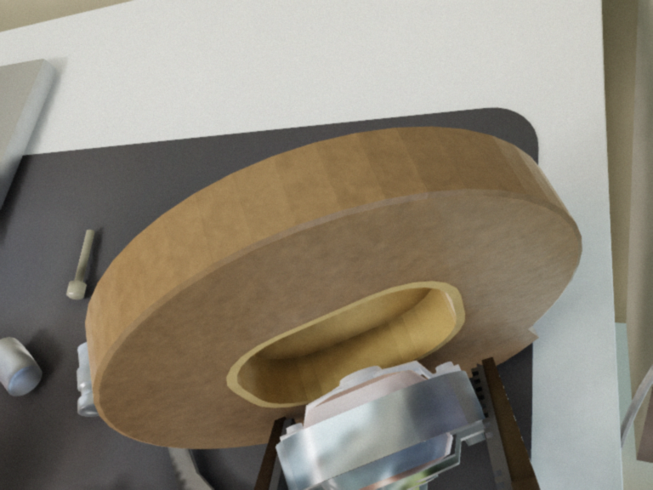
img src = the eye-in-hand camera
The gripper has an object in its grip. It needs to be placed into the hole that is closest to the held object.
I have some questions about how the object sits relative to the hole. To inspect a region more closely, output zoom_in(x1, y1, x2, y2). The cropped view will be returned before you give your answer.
zoom_in(120, 90, 520, 490)
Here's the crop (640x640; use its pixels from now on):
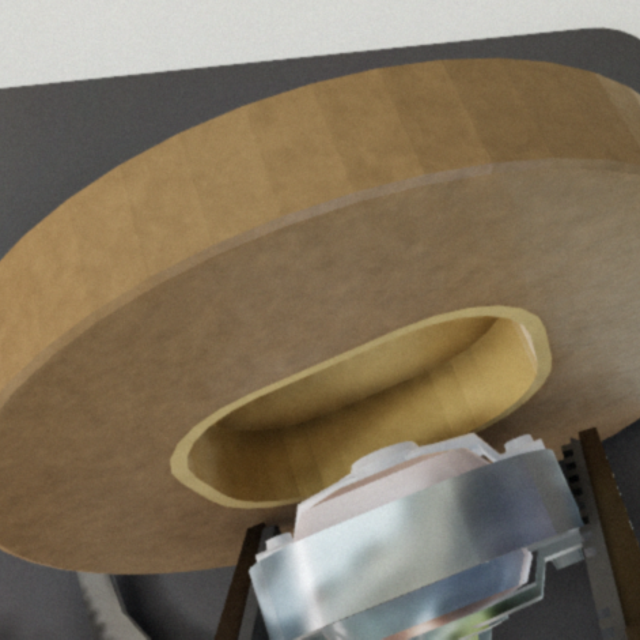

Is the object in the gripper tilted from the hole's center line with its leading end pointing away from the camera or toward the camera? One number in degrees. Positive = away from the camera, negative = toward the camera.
-10

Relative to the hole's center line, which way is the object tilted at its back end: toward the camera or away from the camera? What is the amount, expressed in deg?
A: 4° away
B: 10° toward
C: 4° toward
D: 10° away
D

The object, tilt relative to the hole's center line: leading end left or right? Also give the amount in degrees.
left, 1°

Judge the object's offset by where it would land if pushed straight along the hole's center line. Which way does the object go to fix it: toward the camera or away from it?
Toward the camera, 15.6 mm.

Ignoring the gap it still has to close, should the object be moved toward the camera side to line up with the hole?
Yes

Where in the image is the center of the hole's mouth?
[370, 418]

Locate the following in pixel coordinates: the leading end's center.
[382, 454]

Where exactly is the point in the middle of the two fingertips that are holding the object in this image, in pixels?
[425, 505]

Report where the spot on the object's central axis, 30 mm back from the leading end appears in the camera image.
[441, 608]

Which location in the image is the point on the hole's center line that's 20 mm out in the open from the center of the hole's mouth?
[407, 522]

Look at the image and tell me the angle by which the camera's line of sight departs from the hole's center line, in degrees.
69°

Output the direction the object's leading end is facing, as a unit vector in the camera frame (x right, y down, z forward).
[-0.34, -0.87, 0.36]

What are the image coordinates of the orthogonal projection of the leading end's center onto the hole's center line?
[373, 426]

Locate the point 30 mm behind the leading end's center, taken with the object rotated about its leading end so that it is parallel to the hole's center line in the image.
[437, 606]
